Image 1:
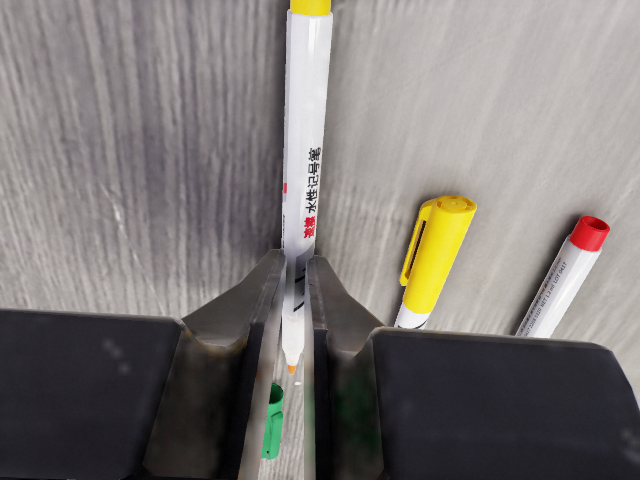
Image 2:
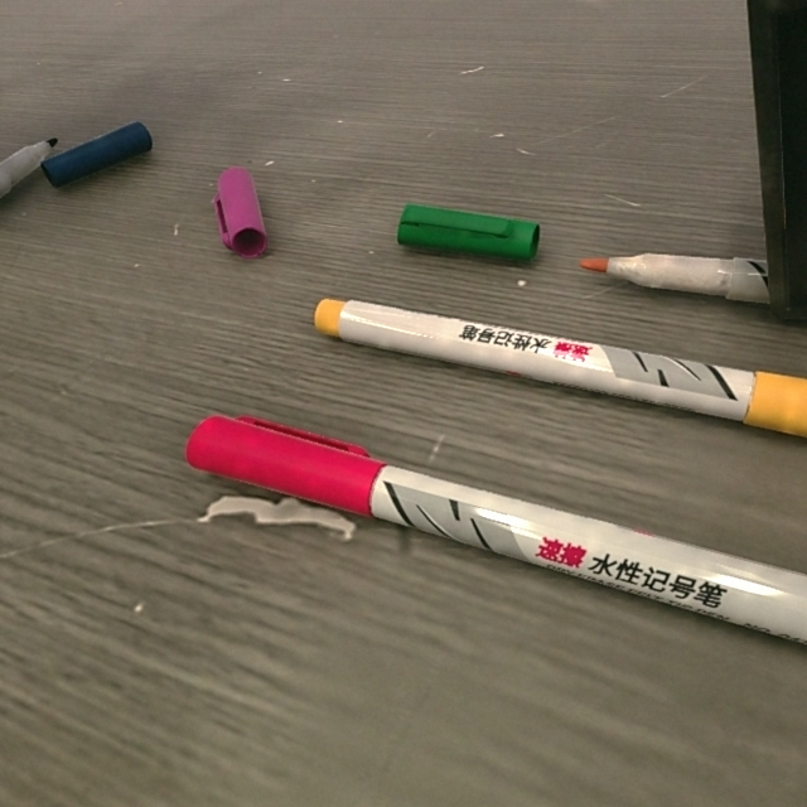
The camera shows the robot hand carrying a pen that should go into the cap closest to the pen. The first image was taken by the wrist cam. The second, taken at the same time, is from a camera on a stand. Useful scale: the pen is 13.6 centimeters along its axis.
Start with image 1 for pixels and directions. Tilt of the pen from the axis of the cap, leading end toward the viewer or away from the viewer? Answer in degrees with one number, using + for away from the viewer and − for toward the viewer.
1
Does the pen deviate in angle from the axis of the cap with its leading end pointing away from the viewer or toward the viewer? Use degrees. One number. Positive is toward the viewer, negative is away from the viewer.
-1
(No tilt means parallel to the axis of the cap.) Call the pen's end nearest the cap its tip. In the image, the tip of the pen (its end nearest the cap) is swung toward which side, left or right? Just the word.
right
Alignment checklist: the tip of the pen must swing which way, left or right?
left
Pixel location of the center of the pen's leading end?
(291, 373)
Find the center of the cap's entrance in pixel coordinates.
(270, 393)
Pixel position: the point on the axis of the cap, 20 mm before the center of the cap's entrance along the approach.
(274, 361)
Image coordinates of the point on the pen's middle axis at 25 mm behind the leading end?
(293, 329)
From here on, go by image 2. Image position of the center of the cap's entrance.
(535, 242)
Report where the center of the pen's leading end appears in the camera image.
(579, 263)
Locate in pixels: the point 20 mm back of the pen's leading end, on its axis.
(659, 271)
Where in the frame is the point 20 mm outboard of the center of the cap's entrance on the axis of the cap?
(608, 252)
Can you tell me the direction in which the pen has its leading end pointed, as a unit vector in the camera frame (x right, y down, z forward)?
[-0.93, -0.17, 0.32]
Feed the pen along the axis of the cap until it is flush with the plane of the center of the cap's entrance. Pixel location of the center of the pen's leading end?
(527, 255)
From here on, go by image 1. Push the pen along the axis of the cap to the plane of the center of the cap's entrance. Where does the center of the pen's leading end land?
(288, 395)
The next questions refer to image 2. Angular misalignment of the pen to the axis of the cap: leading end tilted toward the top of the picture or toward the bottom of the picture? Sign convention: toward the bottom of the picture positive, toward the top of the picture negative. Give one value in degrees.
3
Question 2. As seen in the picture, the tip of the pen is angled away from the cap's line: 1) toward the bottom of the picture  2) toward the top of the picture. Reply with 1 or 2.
1
